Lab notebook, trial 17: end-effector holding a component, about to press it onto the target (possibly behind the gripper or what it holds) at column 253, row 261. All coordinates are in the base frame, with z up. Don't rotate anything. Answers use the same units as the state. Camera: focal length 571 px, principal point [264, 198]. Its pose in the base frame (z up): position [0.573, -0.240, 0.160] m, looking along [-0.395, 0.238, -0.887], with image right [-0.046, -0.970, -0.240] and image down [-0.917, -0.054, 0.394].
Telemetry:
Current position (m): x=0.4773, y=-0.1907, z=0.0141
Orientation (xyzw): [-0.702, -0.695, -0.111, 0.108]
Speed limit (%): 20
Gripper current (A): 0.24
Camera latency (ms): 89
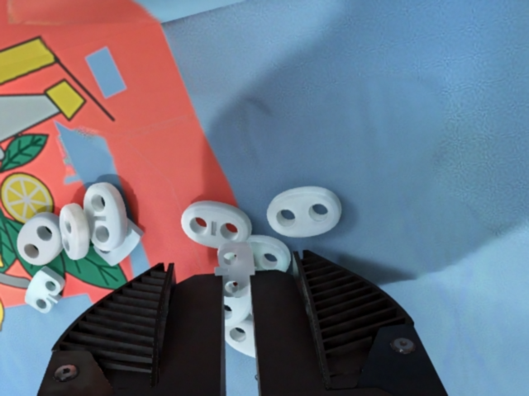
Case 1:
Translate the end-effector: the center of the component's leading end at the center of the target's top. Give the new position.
x=0.4772, y=-0.1955, z=0.0096
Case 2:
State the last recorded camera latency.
89 ms
